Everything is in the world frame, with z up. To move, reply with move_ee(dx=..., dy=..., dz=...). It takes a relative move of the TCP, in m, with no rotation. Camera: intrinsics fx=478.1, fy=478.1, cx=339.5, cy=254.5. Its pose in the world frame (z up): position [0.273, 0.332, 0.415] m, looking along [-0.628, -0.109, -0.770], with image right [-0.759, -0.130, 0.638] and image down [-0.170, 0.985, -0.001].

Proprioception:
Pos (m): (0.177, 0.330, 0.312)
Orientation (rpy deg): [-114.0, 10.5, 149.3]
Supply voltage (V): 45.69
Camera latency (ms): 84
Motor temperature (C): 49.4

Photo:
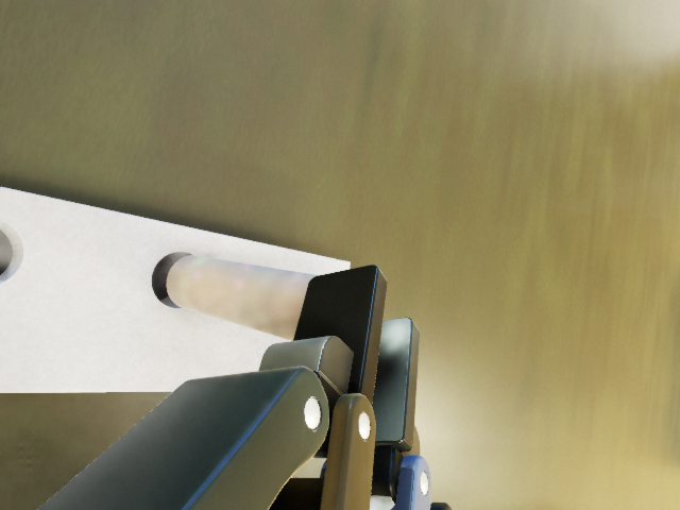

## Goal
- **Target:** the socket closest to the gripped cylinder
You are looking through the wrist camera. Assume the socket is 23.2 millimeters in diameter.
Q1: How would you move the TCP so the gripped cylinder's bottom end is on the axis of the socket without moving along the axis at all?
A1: move_ee(dx=0.003, dy=0.000, dz=0.000)
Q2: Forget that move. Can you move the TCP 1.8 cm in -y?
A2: move_ee(dx=0.000, dy=-0.018, dz=0.000)
